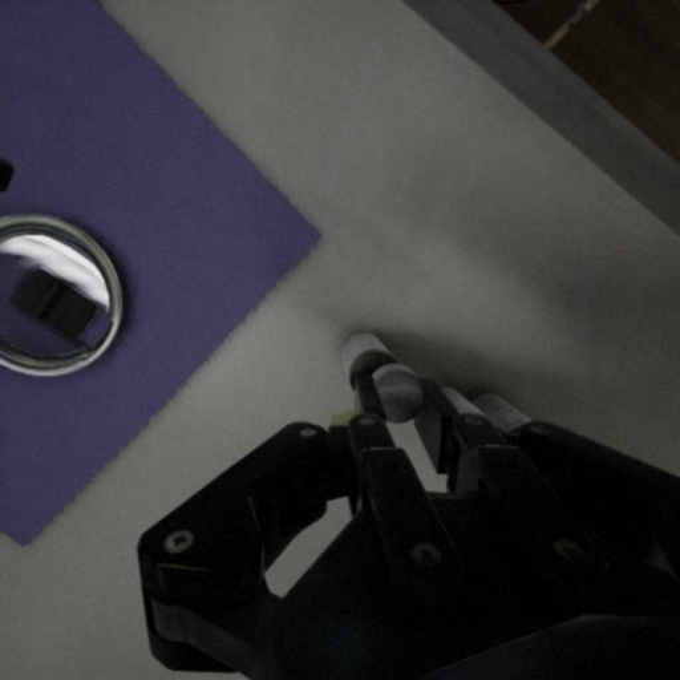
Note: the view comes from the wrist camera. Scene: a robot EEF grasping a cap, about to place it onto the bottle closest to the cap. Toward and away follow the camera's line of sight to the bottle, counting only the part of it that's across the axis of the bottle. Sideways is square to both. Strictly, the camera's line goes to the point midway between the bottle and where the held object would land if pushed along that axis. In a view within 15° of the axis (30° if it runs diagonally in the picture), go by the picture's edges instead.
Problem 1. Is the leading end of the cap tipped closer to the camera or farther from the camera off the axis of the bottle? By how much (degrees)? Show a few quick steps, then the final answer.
If it were straight, the cap would be seen about 19° from end-on
It's seen about 19° from end-on
Its rear end leans 19 - 19 = 0°
Final answer: 0°
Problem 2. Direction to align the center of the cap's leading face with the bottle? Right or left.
left
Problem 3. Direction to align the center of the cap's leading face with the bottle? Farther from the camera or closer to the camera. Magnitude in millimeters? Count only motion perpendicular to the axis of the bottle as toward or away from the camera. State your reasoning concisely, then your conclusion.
Leading end at x=392, y=388, bottle at x=379, y=383
Gap along the axis ≈ 6.7 mm
Pushed straight on, it lands at x=390, y=384
Its miss has a component of 6.6 px farther from the camera
Scale that way ≈ 2.22 px/mm
Offset = 6.6 / 2.22 = 3.0 mm
Final answer: closer, 3.0 mm
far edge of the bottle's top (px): x=388, y=398
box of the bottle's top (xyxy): [360, 364, 397, 400]
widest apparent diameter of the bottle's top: 37 px
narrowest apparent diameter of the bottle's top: 35 px
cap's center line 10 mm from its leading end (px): x=397, y=395
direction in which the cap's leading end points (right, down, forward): [-0.06, -0.16, 0.99]
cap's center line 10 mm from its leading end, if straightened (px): x=397, y=395
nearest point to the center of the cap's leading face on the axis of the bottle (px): x=381, y=387
